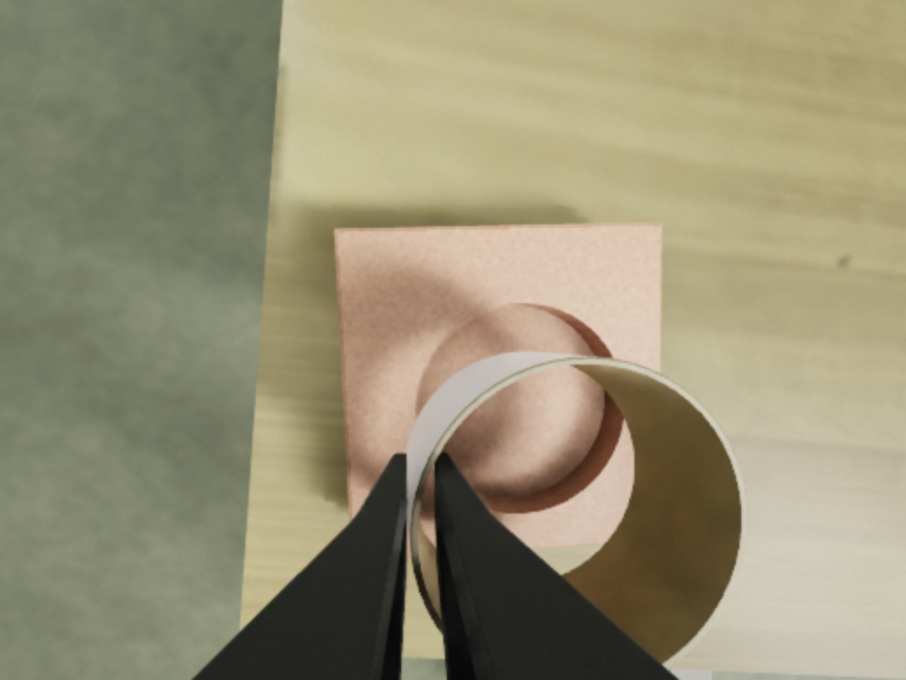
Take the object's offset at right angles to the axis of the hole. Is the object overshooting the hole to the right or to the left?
left
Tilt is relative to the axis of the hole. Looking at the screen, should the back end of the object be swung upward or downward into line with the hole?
downward
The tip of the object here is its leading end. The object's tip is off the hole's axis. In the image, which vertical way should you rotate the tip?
Up
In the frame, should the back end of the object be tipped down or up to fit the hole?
down
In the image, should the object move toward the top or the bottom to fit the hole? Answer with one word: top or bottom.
top
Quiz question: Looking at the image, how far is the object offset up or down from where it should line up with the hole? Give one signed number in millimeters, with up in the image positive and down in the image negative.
-16.1 mm
